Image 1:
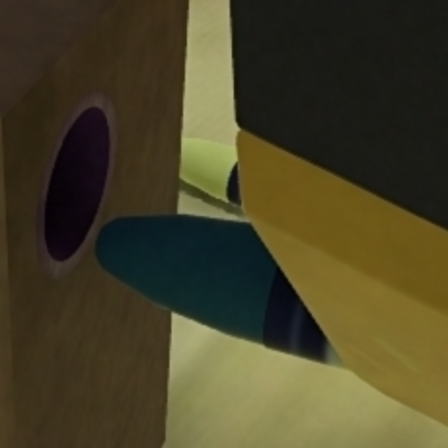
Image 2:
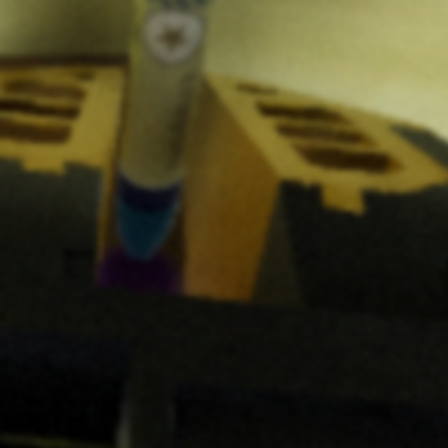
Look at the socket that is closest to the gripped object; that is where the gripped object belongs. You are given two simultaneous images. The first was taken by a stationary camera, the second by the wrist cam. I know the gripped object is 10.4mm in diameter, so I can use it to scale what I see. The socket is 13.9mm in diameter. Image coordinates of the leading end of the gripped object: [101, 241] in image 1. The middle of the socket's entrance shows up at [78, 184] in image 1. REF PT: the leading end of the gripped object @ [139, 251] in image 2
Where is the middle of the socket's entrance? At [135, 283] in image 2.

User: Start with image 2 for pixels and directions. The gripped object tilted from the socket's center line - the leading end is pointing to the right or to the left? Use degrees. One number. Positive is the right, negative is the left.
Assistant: -1
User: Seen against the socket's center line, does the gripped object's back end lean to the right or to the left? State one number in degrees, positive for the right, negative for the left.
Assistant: 1
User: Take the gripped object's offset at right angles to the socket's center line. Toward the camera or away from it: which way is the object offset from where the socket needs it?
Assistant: Away
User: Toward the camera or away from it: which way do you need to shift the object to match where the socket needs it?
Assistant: Toward
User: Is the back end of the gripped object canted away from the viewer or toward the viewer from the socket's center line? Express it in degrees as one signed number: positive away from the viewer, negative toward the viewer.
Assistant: 0
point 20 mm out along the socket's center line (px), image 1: [297, 240]
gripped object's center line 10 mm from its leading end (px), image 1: [207, 270]
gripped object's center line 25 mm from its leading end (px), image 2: [153, 153]
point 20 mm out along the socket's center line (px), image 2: [143, 208]
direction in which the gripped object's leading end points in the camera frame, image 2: [-0.07, 0.69, 0.72]
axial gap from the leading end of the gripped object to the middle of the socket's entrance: 2.7 mm
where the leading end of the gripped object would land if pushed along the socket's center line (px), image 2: [138, 261]
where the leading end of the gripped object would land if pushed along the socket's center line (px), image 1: [74, 234]
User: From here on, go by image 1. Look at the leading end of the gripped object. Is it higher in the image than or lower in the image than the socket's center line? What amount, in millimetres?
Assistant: 4.3 mm lower
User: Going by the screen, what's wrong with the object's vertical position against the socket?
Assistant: It's low
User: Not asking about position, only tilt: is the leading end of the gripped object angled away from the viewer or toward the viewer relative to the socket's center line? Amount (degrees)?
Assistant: 1° away
